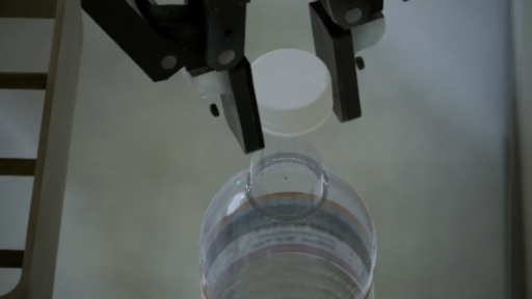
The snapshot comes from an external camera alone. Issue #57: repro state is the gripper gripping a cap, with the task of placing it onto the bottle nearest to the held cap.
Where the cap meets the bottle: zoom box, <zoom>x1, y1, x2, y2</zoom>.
<zoom>160, 50, 370, 260</zoom>
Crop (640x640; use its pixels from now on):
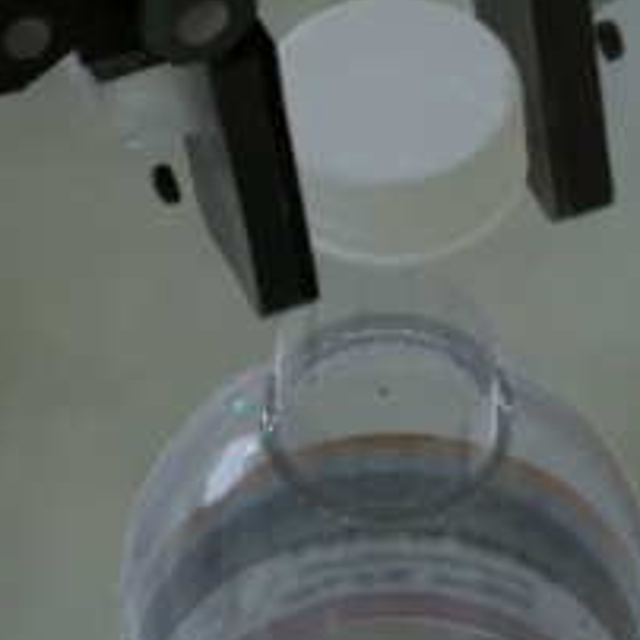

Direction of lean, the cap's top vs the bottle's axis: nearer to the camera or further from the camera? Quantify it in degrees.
further, 3 deg

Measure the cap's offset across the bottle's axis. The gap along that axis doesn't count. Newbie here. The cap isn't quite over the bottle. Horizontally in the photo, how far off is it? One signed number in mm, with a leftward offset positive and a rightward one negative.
-0.7 mm

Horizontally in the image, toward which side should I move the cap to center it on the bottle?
The left.

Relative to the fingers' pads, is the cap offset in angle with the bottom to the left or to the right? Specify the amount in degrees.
left, 2 deg

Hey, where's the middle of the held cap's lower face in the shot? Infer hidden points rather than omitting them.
(392, 166)

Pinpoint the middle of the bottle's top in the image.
(387, 409)

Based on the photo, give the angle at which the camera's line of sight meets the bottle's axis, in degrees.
36 deg

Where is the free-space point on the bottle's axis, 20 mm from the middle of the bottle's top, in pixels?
(386, 301)

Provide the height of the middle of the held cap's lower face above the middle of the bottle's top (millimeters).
43.4 mm

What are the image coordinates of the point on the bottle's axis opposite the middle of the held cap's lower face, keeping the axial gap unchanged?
(385, 168)

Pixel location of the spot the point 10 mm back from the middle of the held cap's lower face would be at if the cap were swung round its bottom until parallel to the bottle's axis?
(392, 107)

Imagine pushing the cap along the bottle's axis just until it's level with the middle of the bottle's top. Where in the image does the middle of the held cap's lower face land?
(394, 407)
